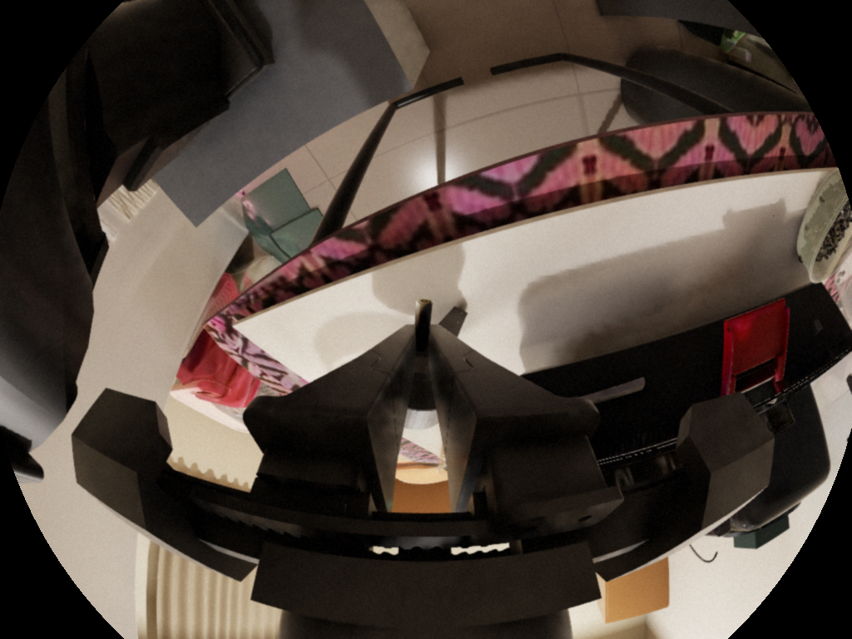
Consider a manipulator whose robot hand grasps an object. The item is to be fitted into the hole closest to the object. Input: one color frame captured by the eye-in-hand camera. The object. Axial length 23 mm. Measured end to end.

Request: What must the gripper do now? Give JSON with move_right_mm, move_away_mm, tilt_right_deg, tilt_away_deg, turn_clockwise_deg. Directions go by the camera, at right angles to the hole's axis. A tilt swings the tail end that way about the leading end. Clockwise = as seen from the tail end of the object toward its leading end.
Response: {"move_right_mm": 2.7, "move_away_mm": -5.8, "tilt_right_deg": 7, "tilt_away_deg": -20, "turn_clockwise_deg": 0}
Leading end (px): [420, 348]
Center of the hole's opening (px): [421, 368]
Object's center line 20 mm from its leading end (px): [423, 307]
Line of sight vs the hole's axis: 29.6 deg
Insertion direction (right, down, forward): [-0.14, 0.61, 0.78]
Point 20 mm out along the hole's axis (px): [428, 343]
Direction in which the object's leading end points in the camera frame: [-0.08, 0.85, 0.51]
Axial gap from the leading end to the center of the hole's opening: 6 mm
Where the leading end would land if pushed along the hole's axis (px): [418, 355]
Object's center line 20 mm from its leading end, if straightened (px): [427, 320]
